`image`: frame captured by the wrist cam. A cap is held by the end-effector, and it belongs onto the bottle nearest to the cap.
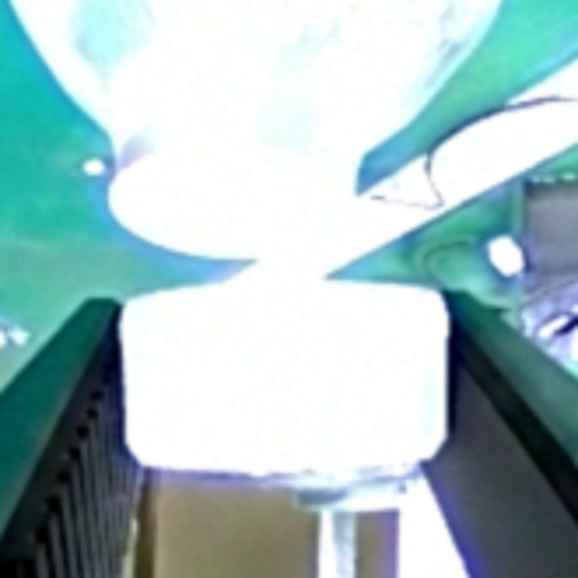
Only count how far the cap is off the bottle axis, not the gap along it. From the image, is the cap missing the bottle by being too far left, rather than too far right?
No
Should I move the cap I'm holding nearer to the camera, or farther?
I should move it farther.
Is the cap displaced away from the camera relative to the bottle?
No
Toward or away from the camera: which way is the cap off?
Toward the camera
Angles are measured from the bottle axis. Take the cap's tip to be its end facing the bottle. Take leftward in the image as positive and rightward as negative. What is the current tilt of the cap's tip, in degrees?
4°
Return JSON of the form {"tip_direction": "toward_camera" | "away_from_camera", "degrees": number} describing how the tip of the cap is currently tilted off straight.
{"tip_direction": "toward_camera", "degrees": 14}
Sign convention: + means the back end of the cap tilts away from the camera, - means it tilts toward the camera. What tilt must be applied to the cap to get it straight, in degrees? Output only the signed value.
-14
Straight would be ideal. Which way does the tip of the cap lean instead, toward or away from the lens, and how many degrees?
Toward the lens, 14°
